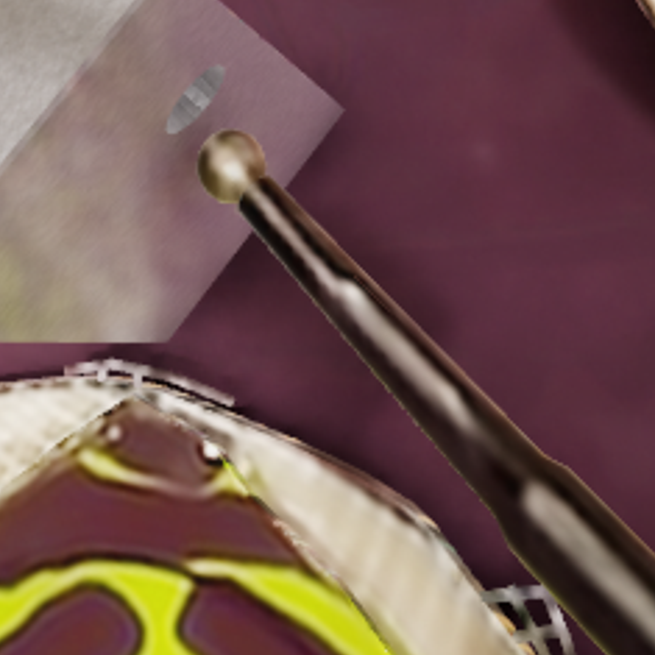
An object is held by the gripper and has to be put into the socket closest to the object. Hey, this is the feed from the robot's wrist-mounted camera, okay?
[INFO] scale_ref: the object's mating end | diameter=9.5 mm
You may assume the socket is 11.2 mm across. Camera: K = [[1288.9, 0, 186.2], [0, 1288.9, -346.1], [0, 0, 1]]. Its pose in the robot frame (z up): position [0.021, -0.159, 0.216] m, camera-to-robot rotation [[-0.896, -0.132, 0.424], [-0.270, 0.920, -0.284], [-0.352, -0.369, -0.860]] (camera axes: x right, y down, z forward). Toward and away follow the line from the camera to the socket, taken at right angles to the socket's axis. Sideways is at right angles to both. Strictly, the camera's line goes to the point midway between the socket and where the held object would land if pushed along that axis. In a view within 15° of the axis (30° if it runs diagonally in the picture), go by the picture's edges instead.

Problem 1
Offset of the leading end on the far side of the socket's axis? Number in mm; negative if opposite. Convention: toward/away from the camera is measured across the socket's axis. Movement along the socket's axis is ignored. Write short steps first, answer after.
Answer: Leading end at (209, 142), socket at (195, 99)
Gap along the axis ≈ 2.3 mm
Pushed straight in, it lands at (198, 131)
Its miss has a component of 22.4 px away from the camera
Scale that way ≈ 2.26 px/mm
Offset = 22.4 / 2.26 = 9.9 mm
Answer: 9.9
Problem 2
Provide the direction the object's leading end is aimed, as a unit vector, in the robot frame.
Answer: [0.89, -0.40, -0.22]
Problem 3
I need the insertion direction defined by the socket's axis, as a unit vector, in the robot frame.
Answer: [0.92, -0.40, 0.00]
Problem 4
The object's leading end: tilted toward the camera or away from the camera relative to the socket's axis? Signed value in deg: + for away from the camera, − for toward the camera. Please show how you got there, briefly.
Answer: If it were straight, the object would be seen about 74° from end-on
It's seen about 61° from end-on
Its rear end leans 74 - 61 = 13° toward the camera, so its leading end points away from the camera
Answer: 13
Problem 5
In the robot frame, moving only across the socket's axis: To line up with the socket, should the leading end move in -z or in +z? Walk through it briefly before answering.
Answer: Move down in the image ≈ -2.9 mm, along [0.39, 0.90, 0.19]
Move away from the camera ≈ -9.9 mm, along [0.07, 0.17, -0.98]
z: -2.9 × 0.19 + -9.9 × -0.98 = 9.2 mm
Answer: +z
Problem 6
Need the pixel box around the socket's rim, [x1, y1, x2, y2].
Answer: [166, 65, 224, 133]
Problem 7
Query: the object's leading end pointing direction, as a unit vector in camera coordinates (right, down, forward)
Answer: [-0.61, -0.41, 0.68]
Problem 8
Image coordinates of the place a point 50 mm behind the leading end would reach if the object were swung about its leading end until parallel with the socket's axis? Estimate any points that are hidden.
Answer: (510, 426)
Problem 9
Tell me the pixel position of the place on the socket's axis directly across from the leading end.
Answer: (207, 110)
